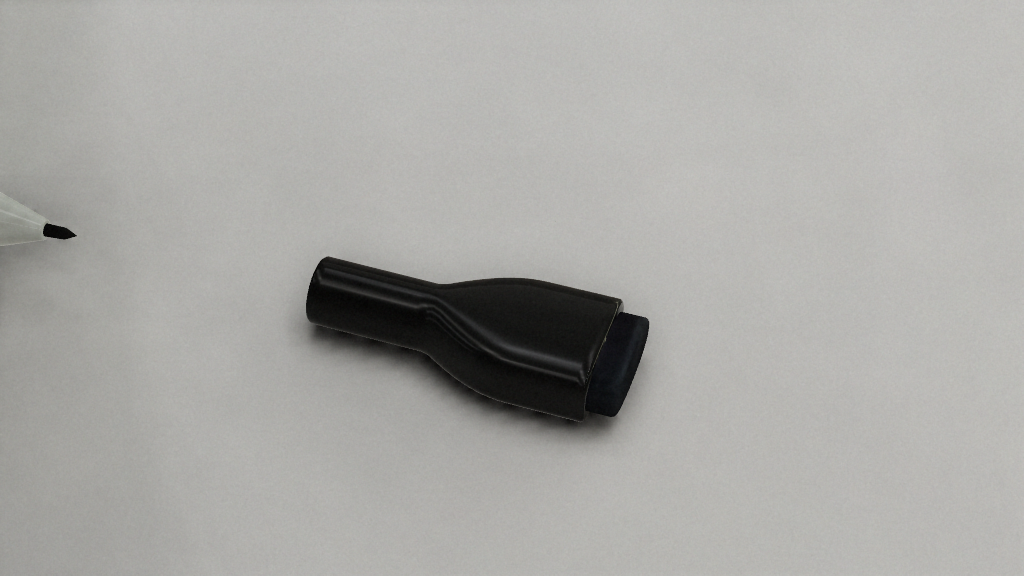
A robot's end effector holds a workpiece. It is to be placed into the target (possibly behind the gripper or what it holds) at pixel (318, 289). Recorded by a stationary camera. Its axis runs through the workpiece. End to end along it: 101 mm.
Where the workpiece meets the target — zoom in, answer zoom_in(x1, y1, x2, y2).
zoom_in(0, 30, 470, 500)
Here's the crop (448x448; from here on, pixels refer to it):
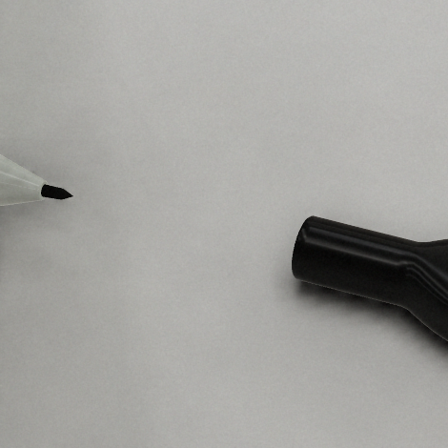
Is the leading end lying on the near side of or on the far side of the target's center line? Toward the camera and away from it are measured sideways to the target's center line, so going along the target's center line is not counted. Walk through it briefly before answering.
Leading end at [73, 196], target at [303, 247]
Gap along the axis ≈ 33.8 mm
Pushed straight in, it lands at [282, 248]
Its miss has a component of 20.0 px to the near side
Scale that way ≈ 1.92 px/mm
Offset = 20.0 / 1.92 = 10.4 mm
=> Near side
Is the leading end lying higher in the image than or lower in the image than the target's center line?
Lower
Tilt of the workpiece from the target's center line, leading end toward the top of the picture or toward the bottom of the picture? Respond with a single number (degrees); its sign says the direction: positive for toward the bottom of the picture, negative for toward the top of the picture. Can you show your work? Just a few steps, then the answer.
Leading end at [73, 196]
10 mm back along its center line: [14, 184]
If it were straight, that would be at [13, 181]
The difference has a component of 3.3 px toward the bottom of the picture
At about 6.58 px/mm, that's 3.3 / 6.58 = 0.5 mm
Its rear end leans asin(0.5 / 10) = 3° that way, so its leading end points toward the top of the picture
=> -3
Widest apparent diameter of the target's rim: 55 px
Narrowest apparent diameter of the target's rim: 16 px
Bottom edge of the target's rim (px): [296, 274]
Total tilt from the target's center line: 4 degrees
